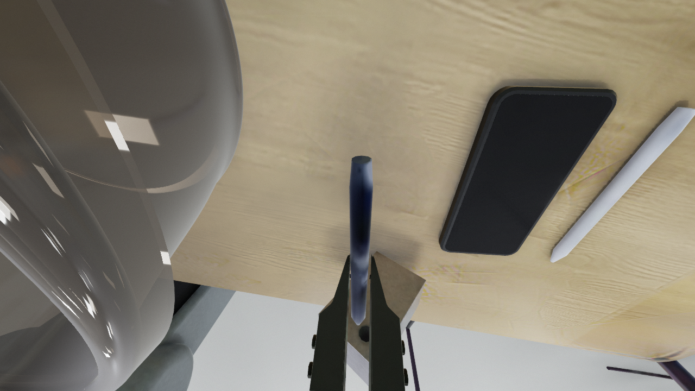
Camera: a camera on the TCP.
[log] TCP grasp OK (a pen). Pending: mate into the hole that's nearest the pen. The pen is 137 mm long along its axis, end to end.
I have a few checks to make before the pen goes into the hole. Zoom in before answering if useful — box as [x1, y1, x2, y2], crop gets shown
[320, 260, 420, 360]
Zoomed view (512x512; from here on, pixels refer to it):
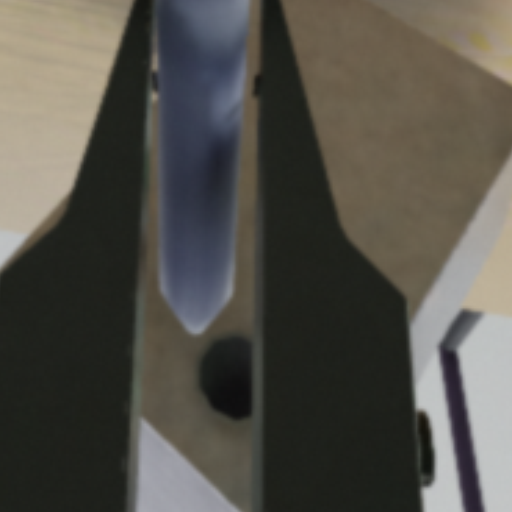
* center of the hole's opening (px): (236, 376)
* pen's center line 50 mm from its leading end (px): (199, 125)
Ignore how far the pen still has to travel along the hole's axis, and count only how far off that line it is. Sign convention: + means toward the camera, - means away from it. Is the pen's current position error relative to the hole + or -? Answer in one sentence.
The error is +.
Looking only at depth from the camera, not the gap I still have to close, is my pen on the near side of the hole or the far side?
It's on the near side.
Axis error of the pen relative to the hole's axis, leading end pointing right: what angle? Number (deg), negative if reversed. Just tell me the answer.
0
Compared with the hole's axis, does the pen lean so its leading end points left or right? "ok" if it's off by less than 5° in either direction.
ok
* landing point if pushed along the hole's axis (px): (193, 387)
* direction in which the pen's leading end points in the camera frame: [0.02, 0.84, 0.55]
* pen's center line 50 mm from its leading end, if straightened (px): (199, 129)
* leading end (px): (195, 322)
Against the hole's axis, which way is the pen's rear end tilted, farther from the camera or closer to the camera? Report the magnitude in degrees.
farther, 1°
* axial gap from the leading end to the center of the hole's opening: 21.8 mm
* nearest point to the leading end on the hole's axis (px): (241, 311)
